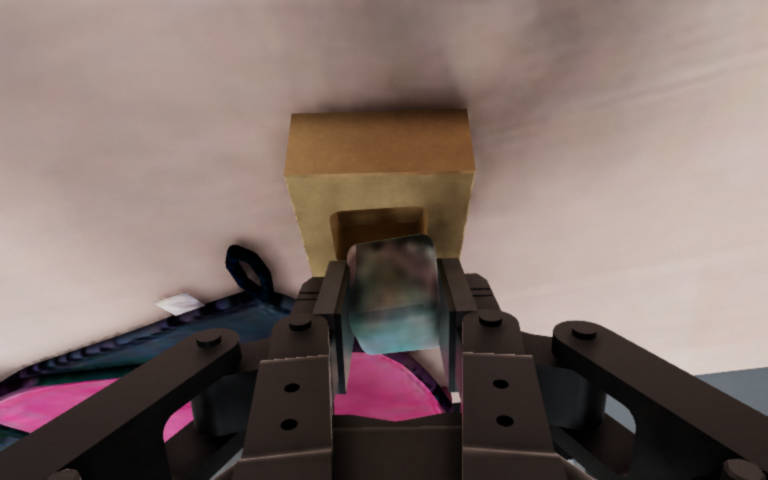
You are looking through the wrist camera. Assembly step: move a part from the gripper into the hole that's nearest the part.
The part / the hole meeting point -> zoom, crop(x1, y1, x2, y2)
crop(300, 140, 520, 360)
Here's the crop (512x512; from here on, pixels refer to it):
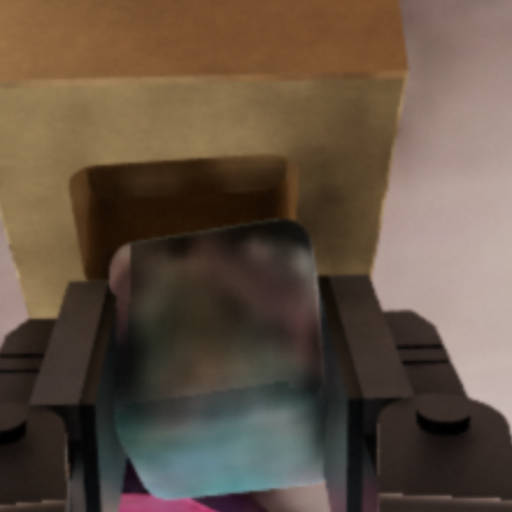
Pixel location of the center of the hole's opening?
[185, 227]
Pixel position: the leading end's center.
[221, 278]
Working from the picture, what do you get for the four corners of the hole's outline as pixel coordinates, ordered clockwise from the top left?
[62, 159], [300, 153], [291, 284], [87, 289]
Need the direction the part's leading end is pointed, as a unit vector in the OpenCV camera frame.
[-0.01, -0.80, 0.60]
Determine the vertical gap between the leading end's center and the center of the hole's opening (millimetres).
2.9 mm
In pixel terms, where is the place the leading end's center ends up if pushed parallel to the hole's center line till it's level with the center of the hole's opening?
[221, 259]
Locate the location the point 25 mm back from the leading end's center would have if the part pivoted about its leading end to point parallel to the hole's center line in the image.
[226, 455]
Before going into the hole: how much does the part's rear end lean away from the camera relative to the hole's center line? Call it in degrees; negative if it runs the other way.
-3
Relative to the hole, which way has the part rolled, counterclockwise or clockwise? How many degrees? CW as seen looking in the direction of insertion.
counterclockwise, 9°
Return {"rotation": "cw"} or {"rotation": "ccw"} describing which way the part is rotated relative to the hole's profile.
{"rotation": "ccw"}
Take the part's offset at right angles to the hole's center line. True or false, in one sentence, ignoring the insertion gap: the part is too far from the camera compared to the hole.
True, it is too far from the camera.
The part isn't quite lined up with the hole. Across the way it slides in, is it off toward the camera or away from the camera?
away
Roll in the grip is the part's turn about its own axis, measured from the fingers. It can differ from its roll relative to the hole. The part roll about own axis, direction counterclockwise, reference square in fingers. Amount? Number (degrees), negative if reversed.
9
